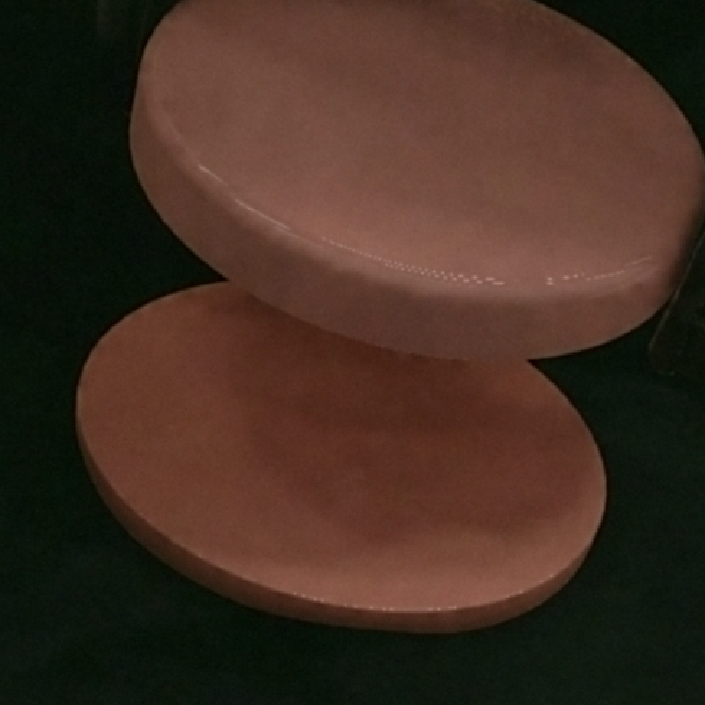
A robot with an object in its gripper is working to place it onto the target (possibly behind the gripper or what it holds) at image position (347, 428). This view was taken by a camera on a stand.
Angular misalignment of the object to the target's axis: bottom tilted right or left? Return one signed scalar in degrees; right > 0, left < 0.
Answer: -1
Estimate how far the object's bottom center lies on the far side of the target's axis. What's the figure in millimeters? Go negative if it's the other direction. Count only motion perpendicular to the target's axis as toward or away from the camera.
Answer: 3.3
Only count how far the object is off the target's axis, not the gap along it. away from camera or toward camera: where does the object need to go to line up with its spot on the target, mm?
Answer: toward camera, 3.3 mm
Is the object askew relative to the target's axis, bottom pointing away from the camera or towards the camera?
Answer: away
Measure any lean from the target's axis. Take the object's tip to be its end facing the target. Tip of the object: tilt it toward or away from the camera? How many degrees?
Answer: Toward, 5°
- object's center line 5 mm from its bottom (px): [425, 133]
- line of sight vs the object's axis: 57°
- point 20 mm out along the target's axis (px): [387, 271]
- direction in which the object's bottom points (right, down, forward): [-0.23, 0.76, 0.61]
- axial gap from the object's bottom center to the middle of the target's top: 29.6 mm
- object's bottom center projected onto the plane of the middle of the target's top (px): [352, 411]
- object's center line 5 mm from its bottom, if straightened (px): [425, 131]
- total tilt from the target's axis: 5°
